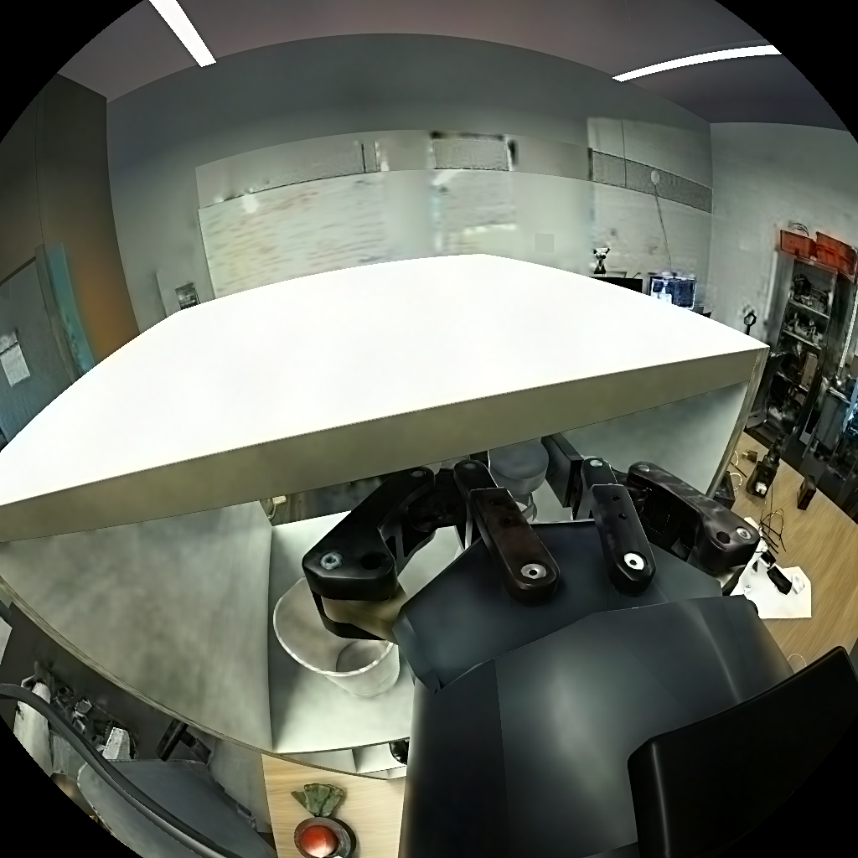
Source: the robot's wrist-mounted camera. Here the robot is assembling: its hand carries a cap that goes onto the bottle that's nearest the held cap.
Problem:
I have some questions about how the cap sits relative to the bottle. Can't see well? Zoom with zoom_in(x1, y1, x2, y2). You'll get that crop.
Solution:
zoom_in(450, 410, 580, 540)
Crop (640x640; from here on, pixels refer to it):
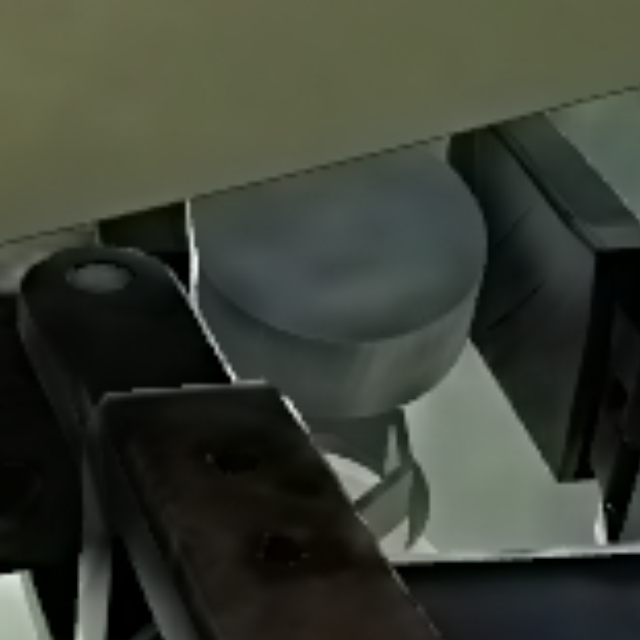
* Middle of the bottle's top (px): (310, 440)
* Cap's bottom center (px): (325, 303)
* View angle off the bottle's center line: 46.3 degrees
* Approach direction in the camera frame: [0.08, 0.84, 0.53]
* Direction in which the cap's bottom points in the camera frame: [0.07, 0.73, 0.68]
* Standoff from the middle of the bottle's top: 22.4 mm
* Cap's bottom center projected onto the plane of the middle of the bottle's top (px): (308, 471)
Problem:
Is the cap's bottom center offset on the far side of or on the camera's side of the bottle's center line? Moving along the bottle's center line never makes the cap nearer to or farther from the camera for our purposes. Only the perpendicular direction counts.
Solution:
Camera's side
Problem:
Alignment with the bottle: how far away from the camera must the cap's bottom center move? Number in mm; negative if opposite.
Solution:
4.5
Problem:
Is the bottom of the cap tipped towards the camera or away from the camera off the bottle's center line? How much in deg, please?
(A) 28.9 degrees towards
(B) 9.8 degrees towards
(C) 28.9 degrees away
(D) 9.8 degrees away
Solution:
D
